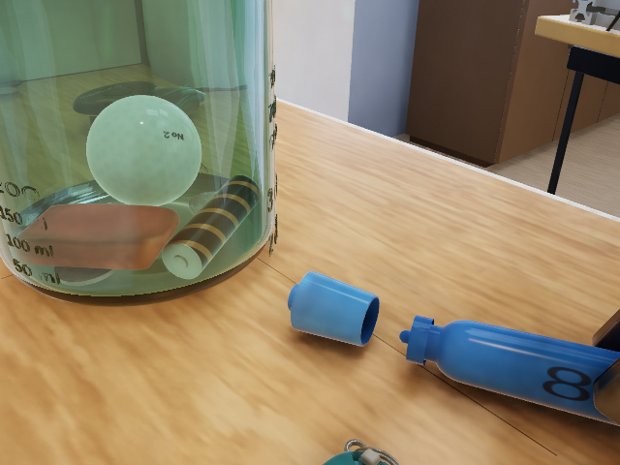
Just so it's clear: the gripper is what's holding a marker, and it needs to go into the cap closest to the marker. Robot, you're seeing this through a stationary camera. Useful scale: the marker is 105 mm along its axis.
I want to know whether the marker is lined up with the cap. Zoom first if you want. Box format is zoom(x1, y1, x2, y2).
zoom(270, 195, 540, 465)
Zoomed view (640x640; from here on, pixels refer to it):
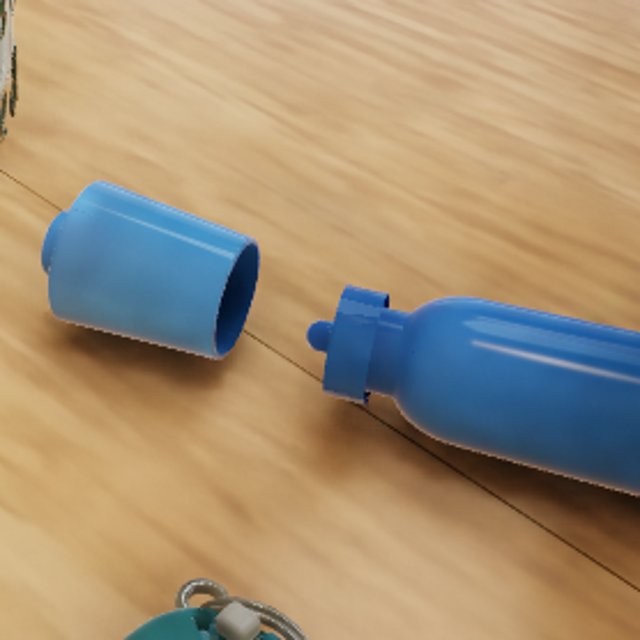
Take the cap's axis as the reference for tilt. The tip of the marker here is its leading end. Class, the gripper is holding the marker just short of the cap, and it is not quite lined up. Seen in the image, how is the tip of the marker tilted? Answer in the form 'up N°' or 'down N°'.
down 4°
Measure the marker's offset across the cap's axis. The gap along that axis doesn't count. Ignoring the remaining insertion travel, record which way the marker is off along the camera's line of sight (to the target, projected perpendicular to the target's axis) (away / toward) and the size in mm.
Toward, 1.7 mm
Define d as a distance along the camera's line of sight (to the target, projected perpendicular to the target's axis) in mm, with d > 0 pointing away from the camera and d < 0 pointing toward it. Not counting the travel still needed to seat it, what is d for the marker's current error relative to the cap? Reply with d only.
-1.7
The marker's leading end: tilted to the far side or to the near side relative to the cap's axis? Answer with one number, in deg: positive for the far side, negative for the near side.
-4
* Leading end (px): [306, 332]
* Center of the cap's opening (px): [237, 298]
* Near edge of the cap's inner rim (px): [222, 294]
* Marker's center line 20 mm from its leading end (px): [480, 374]
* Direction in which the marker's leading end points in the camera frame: [-0.93, -0.18, 0.31]
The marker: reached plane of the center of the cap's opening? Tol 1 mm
No
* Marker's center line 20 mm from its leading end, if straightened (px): [476, 386]
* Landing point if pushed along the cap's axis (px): [230, 308]
